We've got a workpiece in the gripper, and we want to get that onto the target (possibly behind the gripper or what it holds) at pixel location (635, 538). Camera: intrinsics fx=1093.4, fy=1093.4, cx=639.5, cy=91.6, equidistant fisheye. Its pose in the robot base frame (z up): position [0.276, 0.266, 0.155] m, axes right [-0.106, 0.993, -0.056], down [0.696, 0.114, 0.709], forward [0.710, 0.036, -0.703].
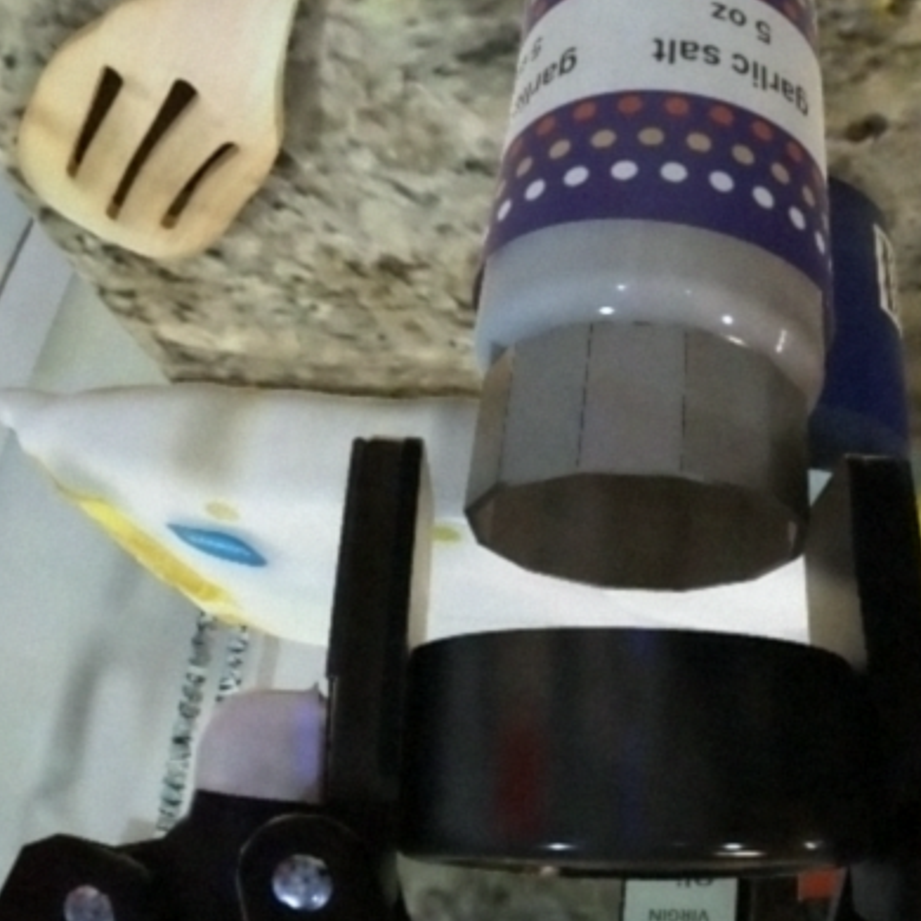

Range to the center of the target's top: 12.7 cm
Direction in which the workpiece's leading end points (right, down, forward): [-0.02, -0.73, 0.68]
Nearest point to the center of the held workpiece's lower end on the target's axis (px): [626, 687]

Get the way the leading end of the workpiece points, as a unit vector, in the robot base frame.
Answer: [-0.02, -0.08, -1.00]

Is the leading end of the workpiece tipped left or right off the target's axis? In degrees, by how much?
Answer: Left, 5°

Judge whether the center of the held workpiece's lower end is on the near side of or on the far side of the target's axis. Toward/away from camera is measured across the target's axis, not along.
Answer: Near side

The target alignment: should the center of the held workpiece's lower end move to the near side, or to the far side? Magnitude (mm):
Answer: Far side, 7 mm

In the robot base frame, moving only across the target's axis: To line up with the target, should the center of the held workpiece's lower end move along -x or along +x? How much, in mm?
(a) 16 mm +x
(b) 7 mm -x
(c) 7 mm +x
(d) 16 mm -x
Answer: c
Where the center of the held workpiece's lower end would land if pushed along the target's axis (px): [636, 515]

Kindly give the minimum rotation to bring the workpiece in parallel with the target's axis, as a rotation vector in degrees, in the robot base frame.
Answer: [5, -1, 0]
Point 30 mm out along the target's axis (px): [618, 796]
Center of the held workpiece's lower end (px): [625, 672]
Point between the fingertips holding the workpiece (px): [627, 470]
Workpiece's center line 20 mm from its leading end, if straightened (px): [612, 862]

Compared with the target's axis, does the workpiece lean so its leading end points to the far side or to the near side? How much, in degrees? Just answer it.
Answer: Near side, 1°
